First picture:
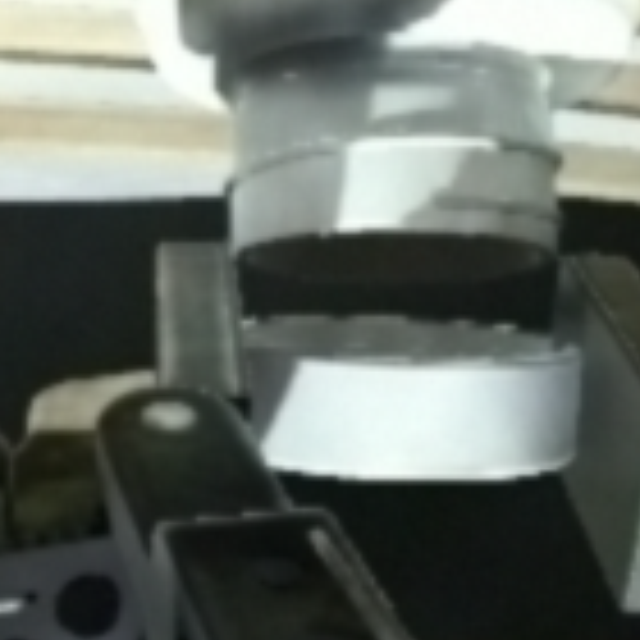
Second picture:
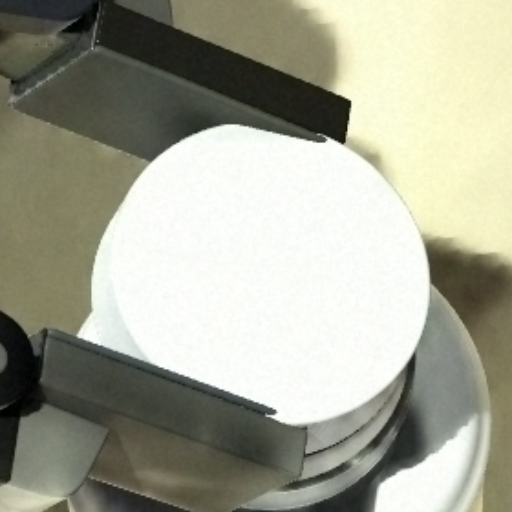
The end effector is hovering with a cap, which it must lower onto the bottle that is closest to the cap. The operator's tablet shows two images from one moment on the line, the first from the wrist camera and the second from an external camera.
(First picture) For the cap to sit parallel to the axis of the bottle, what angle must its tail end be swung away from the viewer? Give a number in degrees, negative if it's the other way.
-13.7

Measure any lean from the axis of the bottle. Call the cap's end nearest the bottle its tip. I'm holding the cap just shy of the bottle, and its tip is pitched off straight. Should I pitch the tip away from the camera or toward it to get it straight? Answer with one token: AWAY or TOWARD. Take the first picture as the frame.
AWAY

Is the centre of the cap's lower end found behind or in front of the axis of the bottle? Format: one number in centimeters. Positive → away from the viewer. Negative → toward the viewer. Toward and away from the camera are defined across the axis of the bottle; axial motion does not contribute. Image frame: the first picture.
-0.2

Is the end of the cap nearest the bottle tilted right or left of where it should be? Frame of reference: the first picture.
right

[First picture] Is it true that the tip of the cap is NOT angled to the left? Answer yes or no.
yes
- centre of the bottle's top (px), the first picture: [394, 259]
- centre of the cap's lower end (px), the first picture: [396, 336]
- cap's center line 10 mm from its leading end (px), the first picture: [392, 430]
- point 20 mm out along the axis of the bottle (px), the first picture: [395, 446]
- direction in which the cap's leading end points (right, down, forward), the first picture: [0.02, -0.99, -0.16]
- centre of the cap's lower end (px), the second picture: [252, 305]
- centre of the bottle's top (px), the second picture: [268, 333]
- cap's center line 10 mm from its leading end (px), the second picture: [270, 274]
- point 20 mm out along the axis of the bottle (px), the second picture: [265, 265]
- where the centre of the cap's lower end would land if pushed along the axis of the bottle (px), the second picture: [253, 333]
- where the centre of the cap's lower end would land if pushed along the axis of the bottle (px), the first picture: [395, 256]

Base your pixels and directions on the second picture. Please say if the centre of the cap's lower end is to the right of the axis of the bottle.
no

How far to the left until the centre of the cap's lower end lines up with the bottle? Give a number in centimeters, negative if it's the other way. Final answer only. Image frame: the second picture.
-0.2
